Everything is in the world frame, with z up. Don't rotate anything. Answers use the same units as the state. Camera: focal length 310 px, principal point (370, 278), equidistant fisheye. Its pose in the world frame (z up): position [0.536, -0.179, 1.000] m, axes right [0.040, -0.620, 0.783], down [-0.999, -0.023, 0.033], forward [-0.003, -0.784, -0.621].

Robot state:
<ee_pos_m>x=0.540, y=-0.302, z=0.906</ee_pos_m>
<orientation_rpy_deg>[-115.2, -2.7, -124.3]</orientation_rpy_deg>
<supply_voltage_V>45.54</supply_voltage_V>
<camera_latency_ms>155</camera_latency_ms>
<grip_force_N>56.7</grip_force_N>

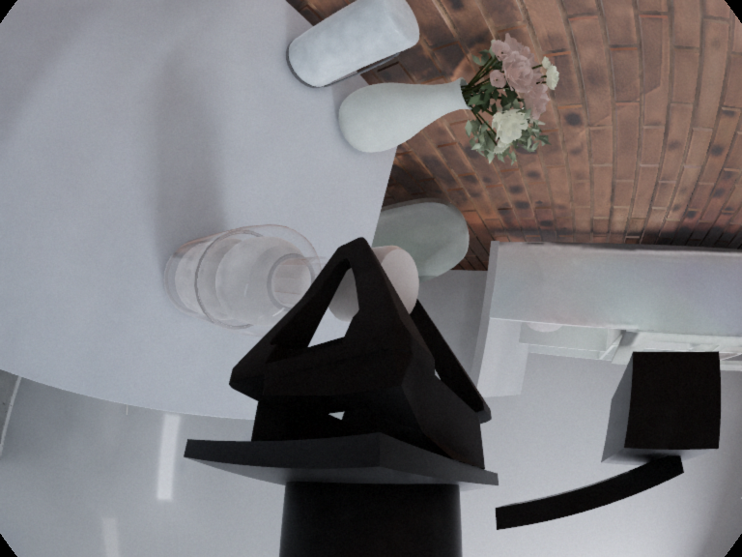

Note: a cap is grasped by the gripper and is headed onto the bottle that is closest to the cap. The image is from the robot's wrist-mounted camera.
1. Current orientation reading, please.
[-115.2, -2.7, -124.3]
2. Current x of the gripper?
0.540 m
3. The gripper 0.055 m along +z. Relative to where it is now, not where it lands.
x=0.000, y=0.000, z=0.055
